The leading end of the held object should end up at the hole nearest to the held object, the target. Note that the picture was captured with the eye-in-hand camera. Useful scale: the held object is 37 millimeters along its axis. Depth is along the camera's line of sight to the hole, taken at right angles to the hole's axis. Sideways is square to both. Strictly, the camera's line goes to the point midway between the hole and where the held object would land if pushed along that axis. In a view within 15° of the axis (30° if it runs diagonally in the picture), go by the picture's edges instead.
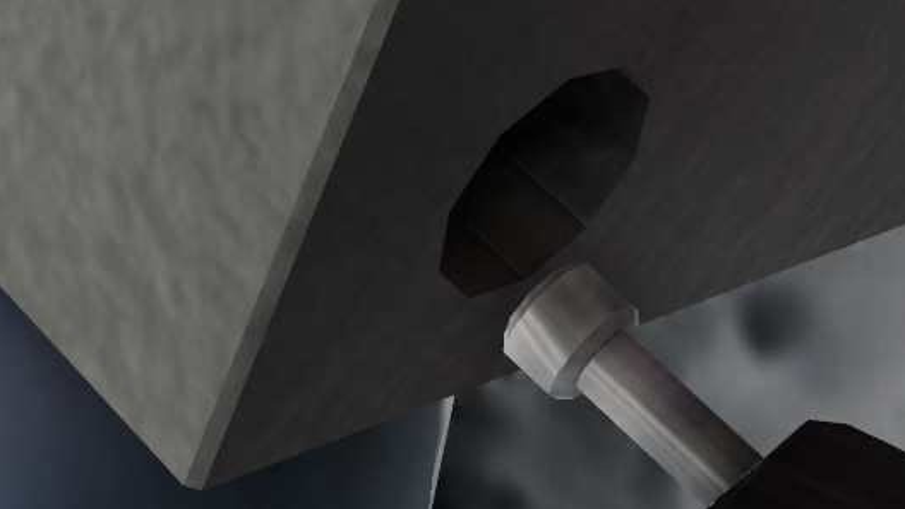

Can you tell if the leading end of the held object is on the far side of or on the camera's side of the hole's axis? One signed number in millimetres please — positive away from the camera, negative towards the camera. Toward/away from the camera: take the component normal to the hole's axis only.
-0.2
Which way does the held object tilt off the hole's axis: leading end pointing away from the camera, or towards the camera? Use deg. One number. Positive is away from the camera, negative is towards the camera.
-8
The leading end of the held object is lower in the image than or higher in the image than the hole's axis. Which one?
lower
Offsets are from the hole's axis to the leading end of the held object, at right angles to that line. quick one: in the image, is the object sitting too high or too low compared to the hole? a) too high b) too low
b
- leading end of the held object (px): [539, 302]
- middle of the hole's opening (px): [546, 183]
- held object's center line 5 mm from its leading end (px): [645, 400]
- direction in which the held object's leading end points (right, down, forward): [-0.72, -0.63, 0.28]
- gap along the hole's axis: 2.9 mm
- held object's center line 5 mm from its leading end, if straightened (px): [641, 395]
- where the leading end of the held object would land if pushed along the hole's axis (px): [482, 249]
